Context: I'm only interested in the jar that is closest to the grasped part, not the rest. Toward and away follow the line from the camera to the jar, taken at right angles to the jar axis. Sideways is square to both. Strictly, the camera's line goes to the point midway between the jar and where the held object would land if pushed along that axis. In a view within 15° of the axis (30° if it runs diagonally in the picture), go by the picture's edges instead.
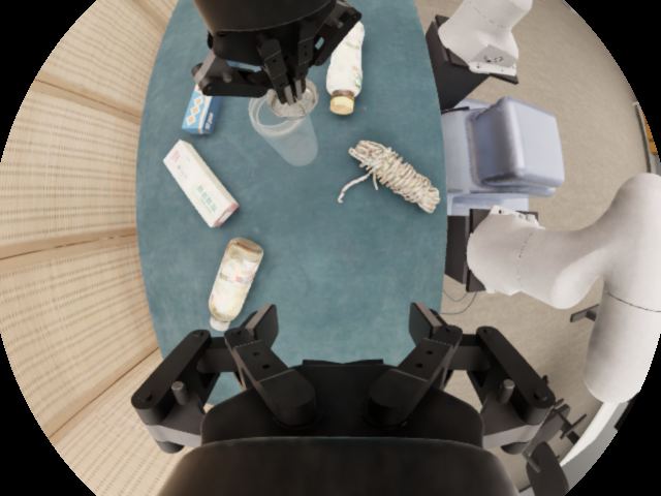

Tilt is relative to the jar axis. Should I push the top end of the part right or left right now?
Left
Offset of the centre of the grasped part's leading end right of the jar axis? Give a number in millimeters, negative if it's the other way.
20
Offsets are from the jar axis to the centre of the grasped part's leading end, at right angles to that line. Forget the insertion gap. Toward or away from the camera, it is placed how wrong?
Too much toward the camera
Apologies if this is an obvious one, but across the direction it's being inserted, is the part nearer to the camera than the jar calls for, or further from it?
nearer
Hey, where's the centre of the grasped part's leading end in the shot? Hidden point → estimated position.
[293, 102]
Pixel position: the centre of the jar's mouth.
[273, 103]
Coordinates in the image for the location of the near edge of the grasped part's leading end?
[301, 118]
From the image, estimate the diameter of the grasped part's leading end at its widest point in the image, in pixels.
41
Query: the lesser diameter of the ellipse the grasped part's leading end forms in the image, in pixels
33
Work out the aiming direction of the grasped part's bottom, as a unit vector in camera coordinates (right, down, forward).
[-0.06, -0.11, 0.99]
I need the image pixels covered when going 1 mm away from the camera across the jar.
0.7
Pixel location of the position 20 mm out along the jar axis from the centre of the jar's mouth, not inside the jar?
[268, 95]
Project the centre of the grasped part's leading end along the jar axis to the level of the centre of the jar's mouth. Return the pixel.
[294, 104]
